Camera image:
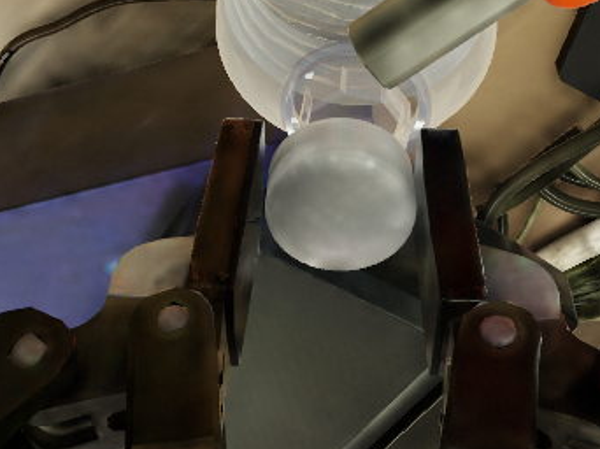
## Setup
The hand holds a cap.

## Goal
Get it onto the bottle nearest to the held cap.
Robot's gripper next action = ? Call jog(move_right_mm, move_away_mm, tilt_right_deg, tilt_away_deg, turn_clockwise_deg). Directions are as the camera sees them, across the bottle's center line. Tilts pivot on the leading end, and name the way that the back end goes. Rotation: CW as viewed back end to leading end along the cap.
jog(1.9, -3.6, -1, 0, 0)
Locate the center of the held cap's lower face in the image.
(340, 178)
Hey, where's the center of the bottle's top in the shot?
(352, 136)
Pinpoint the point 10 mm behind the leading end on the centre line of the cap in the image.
(339, 214)
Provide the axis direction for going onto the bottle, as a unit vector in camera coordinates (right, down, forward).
[0.02, -0.54, 0.84]
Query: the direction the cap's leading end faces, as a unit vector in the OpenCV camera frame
[0.00, -0.53, 0.85]
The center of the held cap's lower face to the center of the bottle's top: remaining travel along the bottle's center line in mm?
8.1 mm
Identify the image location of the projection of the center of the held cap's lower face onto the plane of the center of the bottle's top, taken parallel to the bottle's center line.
(342, 151)
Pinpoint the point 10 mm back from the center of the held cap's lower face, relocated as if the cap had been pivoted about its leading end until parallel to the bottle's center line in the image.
(338, 215)
